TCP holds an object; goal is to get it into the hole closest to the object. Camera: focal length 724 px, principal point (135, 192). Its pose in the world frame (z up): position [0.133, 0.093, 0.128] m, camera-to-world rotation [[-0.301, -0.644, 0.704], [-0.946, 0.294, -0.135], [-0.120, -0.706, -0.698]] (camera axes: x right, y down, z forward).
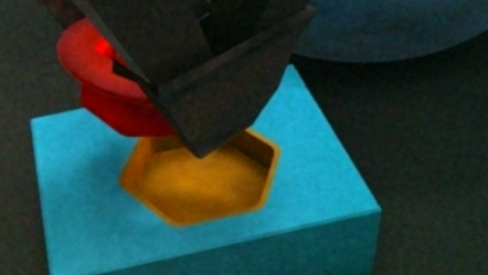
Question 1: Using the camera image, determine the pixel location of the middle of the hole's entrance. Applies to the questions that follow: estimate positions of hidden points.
(199, 165)

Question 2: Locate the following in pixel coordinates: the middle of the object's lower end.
(147, 104)

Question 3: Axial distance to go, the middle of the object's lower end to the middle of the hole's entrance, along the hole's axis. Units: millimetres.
17.5 mm

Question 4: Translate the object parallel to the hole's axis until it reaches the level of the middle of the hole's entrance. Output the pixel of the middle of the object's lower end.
(156, 168)

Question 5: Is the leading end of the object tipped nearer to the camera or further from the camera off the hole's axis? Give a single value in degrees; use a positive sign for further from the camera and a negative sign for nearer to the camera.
-7

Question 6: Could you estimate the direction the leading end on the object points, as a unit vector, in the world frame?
[-0.05, 0.25, -0.97]

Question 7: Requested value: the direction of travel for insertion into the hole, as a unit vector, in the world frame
[0.00, 0.00, -1.00]

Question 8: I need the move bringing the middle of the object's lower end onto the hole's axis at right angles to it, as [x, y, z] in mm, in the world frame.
[-3.1, -8.9, 0.0]

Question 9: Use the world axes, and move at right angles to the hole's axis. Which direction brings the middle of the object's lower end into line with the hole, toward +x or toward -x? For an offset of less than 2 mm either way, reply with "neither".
-x

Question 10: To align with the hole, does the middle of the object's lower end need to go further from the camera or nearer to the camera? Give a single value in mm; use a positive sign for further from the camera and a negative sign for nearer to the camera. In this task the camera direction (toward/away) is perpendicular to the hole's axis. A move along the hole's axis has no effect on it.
-0.6
